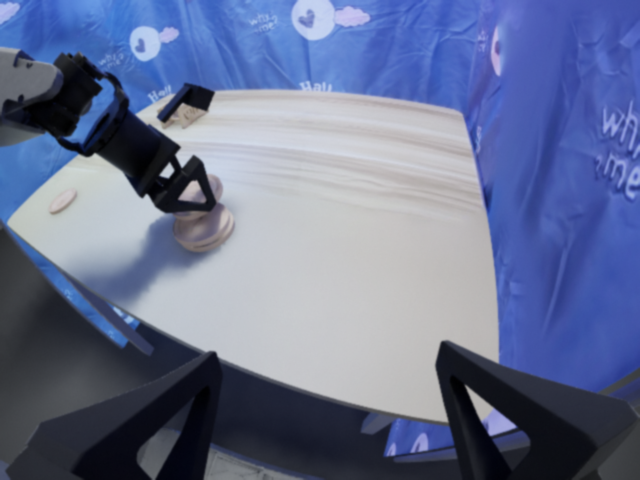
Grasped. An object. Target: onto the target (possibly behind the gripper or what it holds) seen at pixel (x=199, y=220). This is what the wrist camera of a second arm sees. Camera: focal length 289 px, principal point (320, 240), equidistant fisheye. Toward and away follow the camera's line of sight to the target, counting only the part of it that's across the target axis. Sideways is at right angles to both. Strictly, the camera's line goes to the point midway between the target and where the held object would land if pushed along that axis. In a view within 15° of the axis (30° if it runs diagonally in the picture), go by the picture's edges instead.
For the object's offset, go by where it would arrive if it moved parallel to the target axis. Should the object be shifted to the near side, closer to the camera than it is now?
Yes
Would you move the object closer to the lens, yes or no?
Yes
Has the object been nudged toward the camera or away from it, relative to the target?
Away from it
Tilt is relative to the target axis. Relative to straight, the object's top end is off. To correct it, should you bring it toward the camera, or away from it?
away
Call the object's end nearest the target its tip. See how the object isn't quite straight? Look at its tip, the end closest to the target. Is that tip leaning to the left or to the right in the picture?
Right
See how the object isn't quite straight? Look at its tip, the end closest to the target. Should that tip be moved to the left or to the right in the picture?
Left
